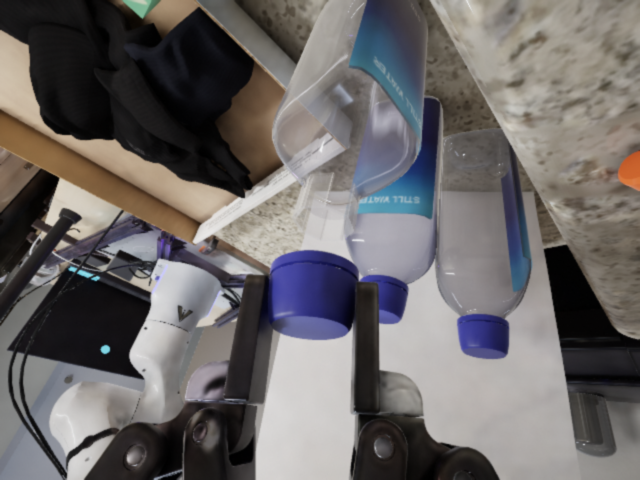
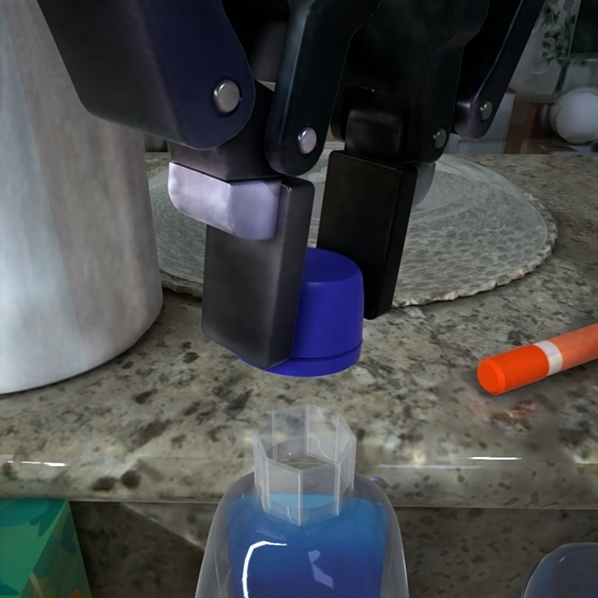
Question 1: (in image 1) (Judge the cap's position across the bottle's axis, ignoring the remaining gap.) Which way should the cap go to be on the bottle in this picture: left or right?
left
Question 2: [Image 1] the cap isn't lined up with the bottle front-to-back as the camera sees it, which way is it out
forward, toward the camera
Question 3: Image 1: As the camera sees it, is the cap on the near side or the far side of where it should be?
the near side
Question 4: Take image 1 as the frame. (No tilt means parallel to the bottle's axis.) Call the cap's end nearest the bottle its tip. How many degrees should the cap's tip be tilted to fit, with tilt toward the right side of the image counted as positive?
7.7°
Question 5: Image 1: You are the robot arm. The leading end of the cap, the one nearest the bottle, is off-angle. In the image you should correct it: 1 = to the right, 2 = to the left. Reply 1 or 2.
1
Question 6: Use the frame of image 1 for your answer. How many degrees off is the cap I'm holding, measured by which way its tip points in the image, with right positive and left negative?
-7.7°
